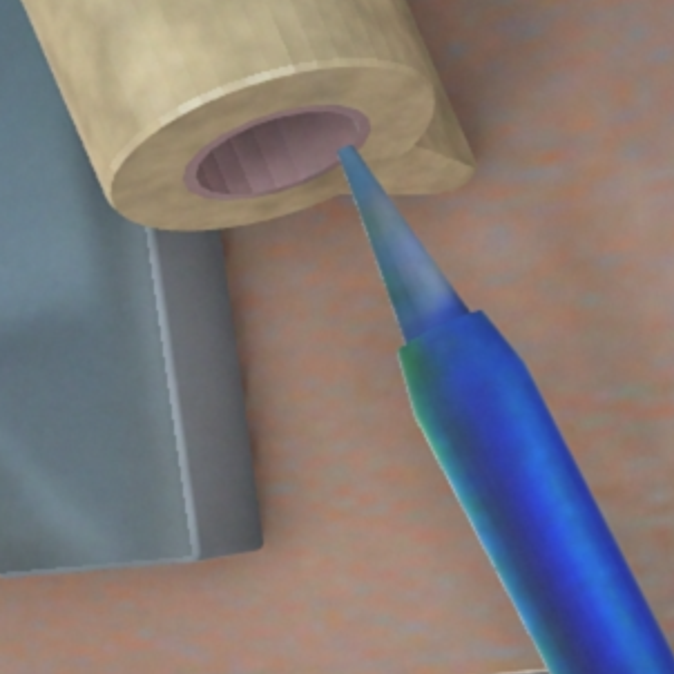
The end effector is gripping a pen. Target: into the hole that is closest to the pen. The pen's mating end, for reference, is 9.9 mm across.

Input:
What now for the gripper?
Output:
Tilt the pen's tail end 4° left and 7° toward the camera, pivoting on its leading end. Move the pen 5.7 mm left and 2.4 mm away from the camera. Then push it straight in.
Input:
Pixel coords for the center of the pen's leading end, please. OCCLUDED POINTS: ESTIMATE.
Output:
[345, 148]
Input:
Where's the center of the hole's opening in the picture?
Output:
[279, 154]
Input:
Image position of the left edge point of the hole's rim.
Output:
[197, 183]
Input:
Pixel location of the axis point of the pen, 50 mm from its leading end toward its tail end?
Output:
[594, 628]
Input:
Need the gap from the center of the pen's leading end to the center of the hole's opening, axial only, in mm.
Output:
2.5 mm
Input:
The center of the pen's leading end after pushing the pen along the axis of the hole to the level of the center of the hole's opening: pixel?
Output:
[334, 123]
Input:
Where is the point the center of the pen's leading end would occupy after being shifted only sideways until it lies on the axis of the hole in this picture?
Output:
[289, 179]
